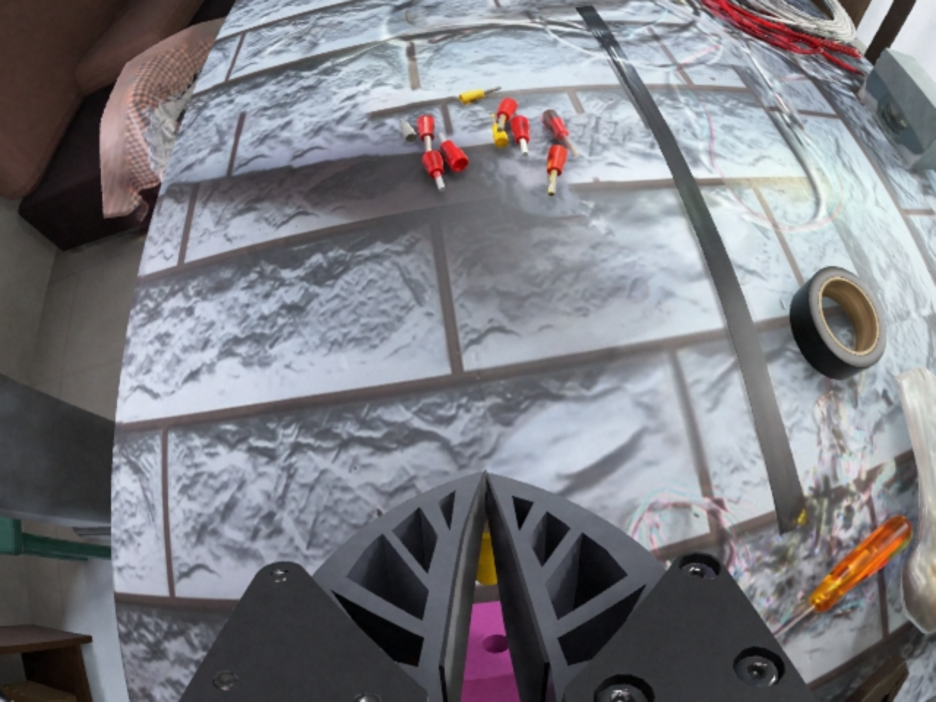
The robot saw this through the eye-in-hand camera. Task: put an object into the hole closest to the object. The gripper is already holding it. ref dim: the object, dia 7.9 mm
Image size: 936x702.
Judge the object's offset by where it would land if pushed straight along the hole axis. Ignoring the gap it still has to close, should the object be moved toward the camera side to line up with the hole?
No
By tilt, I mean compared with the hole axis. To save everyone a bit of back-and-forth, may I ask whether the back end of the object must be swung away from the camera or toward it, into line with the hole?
Away
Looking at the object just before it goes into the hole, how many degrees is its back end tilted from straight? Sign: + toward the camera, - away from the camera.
+4°
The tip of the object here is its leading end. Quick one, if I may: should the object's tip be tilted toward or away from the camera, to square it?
Toward
